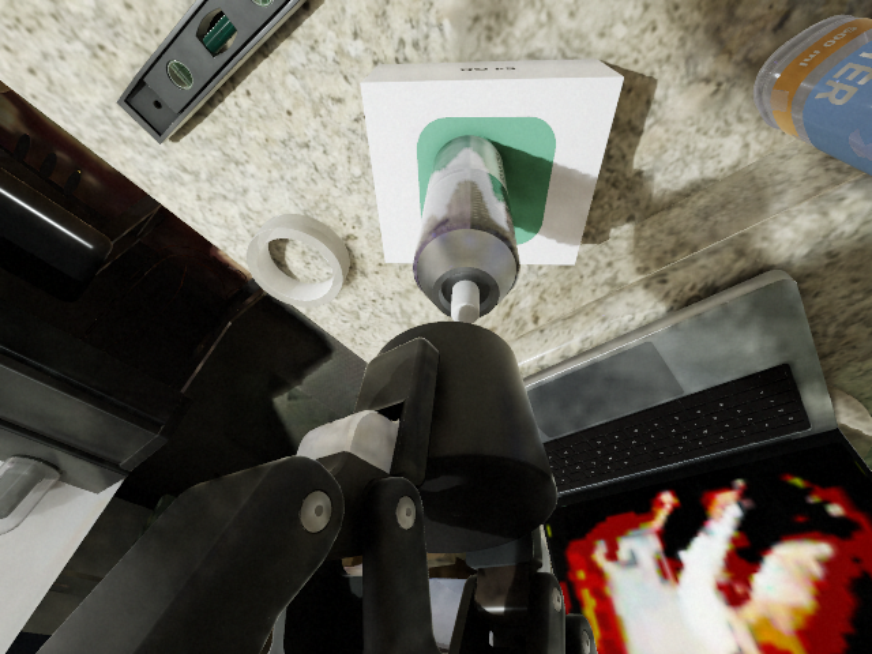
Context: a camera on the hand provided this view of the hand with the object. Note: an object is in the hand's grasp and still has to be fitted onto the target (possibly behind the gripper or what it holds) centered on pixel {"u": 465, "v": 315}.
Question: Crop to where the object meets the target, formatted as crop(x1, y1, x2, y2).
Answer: crop(290, 230, 570, 510)
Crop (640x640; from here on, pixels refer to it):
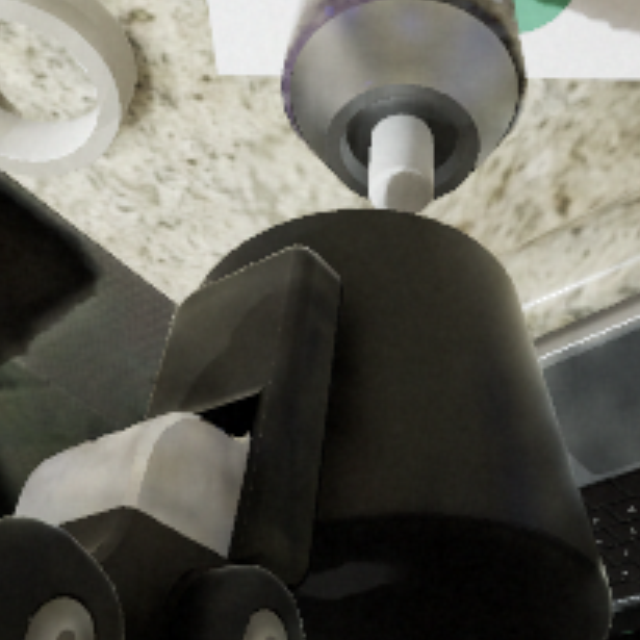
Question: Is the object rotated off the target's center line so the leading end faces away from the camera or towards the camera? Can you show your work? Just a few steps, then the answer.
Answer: If it were straight, the object would be seen about 51° from end-on
It's seen about 46° from end-on
Its back end leans 51 - 46 = 5° towards the camera, so its leading end points away from the camera
=> Away
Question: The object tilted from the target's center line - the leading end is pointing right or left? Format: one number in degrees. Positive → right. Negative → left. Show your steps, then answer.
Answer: Leading end at (353, 340)
30 mm back along its center line: (370, 513)
If it were straight, that would be at (342, 523)
The difference has a component of 27.1 px right
At about 7.9 px/mm, that's 27.1 / 7.9 = 3.4 mm
Its back end leans asin(3.4 / 30) = 7° that way, so its leading end points left
=> -7
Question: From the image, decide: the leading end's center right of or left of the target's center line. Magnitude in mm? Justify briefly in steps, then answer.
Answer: Leading end at (353, 340), target at (401, 196)
Gap along the axis ≈ 34.5 mm
Pushed straight on, it lands at (362, 192)
Its miss has a component of 38.7 px left
Scale that way ≈ 5.5 px/mm
Offset = 38.7 / 5.5 = 7.0 mm
=> Left, 7.0 mm
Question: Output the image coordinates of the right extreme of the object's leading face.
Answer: (520, 333)
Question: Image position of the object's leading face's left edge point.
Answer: (185, 346)
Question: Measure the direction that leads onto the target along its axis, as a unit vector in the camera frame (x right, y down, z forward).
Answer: [0.06, -0.68, 0.73]
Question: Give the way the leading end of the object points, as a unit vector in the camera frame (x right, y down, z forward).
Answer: [-0.05, -0.62, 0.78]
